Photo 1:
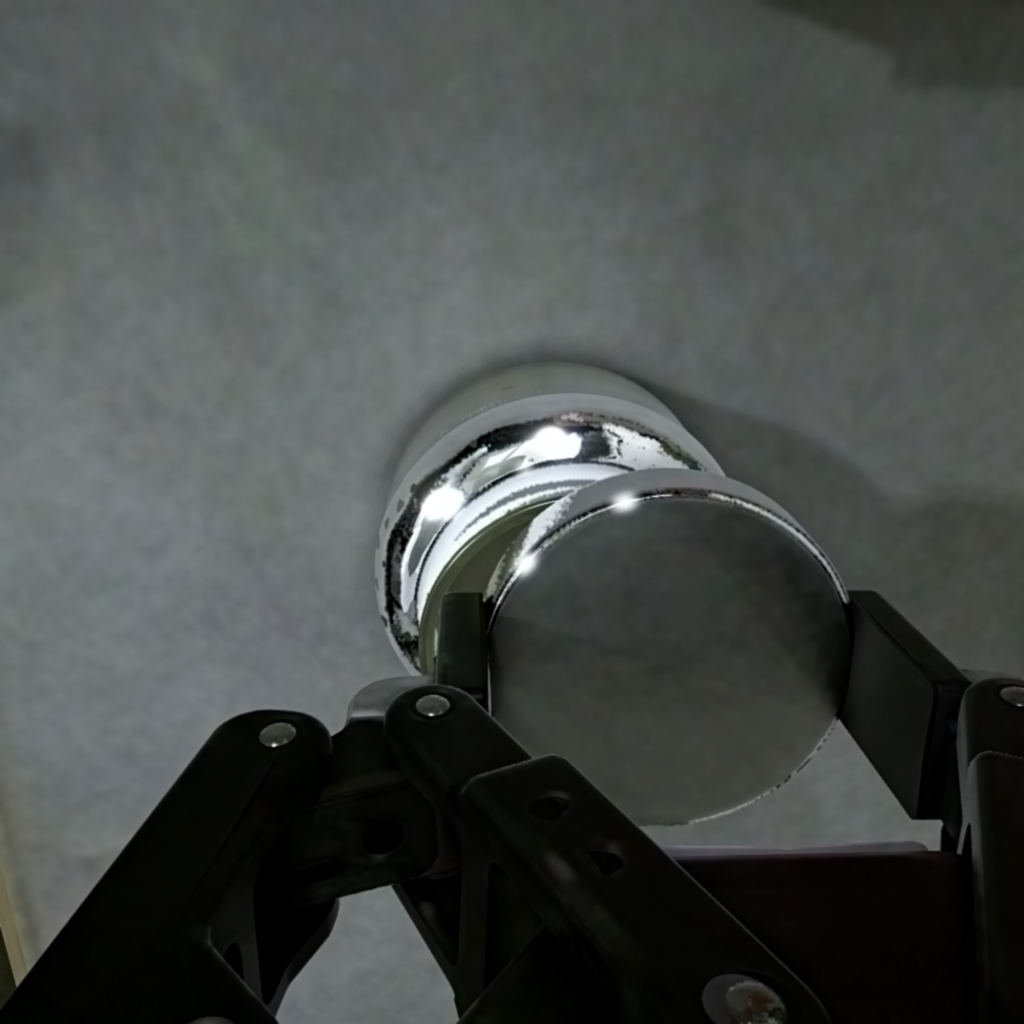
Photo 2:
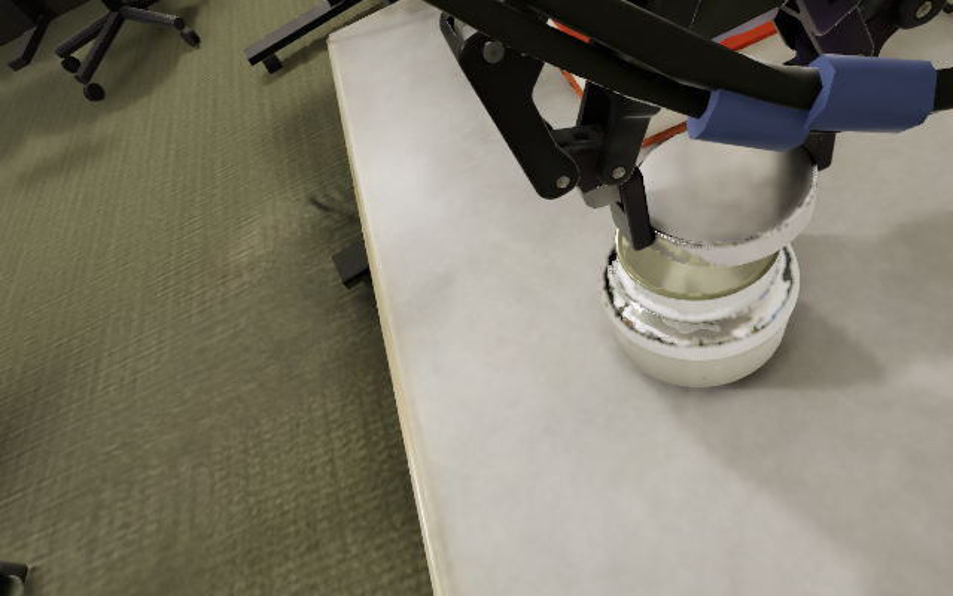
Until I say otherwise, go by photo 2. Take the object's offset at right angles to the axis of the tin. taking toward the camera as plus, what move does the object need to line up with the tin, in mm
+10.7 mm
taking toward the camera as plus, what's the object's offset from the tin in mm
-10.7 mm
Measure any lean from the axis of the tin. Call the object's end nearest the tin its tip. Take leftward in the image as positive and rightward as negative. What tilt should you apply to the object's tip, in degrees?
4.1°
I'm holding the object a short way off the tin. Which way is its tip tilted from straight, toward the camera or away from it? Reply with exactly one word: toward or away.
toward
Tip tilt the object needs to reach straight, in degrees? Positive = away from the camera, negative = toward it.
+1.9°
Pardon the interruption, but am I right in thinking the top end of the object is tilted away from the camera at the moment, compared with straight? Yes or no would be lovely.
Yes
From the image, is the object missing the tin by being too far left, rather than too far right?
No
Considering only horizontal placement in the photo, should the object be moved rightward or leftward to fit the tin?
It should be moved leftward.
